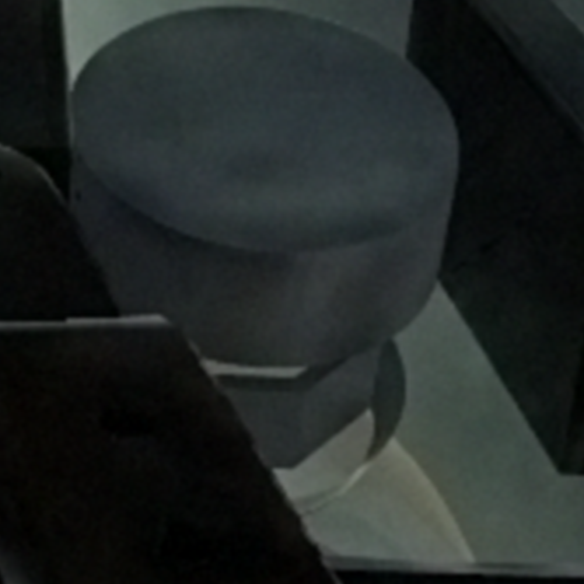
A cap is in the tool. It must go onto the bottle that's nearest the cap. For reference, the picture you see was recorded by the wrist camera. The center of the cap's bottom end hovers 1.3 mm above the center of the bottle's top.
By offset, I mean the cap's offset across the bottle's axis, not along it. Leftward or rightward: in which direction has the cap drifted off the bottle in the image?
Rightward

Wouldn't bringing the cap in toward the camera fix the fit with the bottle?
Yes

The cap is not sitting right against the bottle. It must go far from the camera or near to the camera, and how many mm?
Near to the camera, by 4.1 mm.
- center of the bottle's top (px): (229, 283)
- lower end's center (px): (246, 234)
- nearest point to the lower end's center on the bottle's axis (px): (231, 270)
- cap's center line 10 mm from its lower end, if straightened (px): (259, 129)
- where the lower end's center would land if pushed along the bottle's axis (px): (244, 247)
